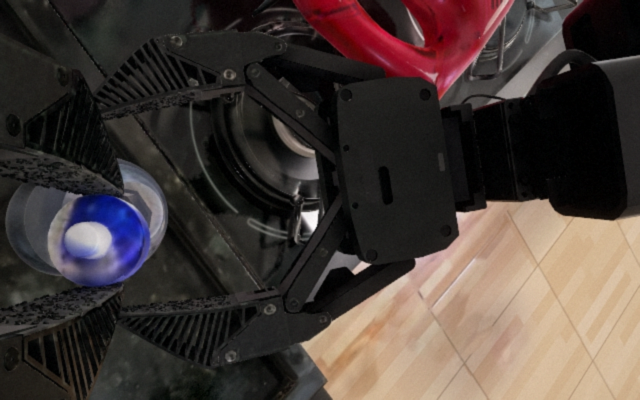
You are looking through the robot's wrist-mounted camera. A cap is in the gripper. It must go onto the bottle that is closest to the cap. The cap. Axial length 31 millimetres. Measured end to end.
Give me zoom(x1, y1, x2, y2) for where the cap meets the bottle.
zoom(0, 140, 190, 330)
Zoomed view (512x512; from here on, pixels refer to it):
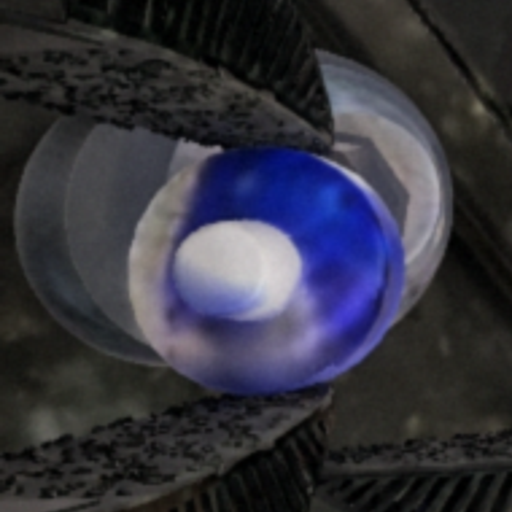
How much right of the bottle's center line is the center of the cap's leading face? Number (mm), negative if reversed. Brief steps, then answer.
Leading end at (285, 270), bottle at (319, 214)
Gap along the axis ≈ 7.9 mm
Pushed straight on, it lands at (272, 269)
Its miss has a component of 46.3 px left
Scale that way ≈ 7.81 px/mm
Offset = 46.3 / 7.81 = 5.9 mm
Answer: -5.9
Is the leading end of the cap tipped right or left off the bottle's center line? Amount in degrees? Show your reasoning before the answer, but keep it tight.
Leading end at (285, 270)
30 mm back along its center line: (222, 269)
If it were straight, that would be at (345, 272)
The difference has a component of 117.9 px left
At about 9.43 px/mm, that's 117.9 / 9.43 = 12.5 mm
Its rear end leans asin(12.5 / 30) = 25° that way, so its leading end points right
Answer: Right, 25°
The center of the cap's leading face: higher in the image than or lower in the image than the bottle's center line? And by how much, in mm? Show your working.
Leading end at (285, 270), bottle at (319, 214)
Gap along the axis ≈ 7.9 mm
Pushed straight on, it lands at (272, 269)
Its miss has a component of 55.5 px down in the image
Scale that way ≈ 7.55 px/mm
Offset = 55.5 / 7.55 = 7.4 mm
Answer: Lower, 7.4 mm
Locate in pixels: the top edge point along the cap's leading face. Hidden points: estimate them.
(288, 152)
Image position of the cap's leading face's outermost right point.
(406, 269)
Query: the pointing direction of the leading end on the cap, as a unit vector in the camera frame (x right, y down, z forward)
[-0.12, 0.07, 0.99]
